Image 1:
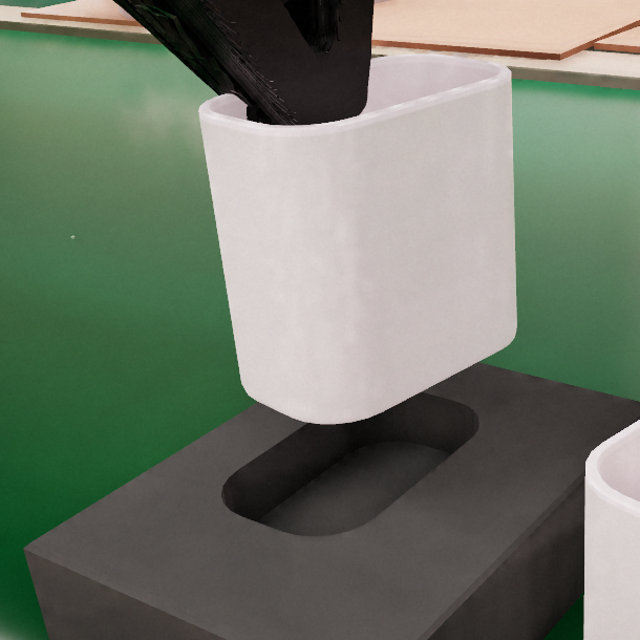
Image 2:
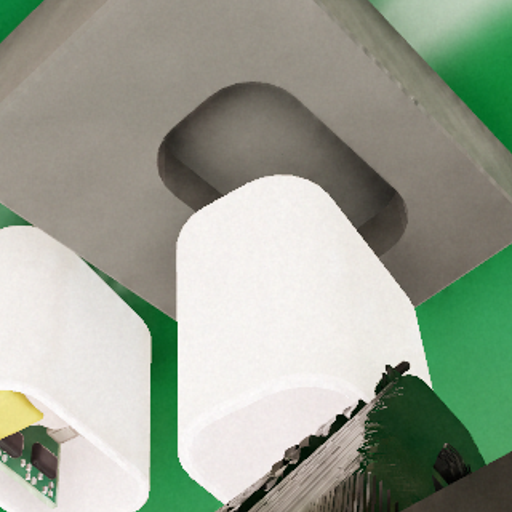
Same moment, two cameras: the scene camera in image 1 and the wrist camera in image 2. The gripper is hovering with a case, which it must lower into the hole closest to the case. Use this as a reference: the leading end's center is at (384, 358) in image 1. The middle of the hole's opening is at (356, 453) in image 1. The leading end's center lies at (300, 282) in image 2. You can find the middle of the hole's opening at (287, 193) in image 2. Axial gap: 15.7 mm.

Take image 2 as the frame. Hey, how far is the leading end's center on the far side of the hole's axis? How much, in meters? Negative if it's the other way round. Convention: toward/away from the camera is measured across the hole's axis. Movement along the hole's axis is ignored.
0.0062
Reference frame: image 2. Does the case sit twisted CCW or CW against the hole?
It sits twisted 10.1° CW.
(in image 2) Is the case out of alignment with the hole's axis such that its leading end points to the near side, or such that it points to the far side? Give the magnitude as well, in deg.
0.0 degrees
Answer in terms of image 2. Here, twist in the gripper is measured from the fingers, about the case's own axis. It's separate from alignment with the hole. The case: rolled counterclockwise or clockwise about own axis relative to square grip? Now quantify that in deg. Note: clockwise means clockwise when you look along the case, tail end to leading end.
Clockwise, 8.3 degrees
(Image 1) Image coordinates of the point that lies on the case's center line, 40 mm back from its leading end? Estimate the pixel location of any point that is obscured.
(362, 101)
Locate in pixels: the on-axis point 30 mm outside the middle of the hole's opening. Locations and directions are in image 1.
(338, 280)
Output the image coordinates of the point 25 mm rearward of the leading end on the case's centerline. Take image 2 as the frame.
(315, 395)
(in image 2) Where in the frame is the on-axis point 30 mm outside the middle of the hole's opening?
(302, 316)
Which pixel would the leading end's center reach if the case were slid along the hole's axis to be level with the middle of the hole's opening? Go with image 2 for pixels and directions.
(293, 221)
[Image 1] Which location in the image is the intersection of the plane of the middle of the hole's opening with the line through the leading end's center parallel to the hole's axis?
(392, 444)
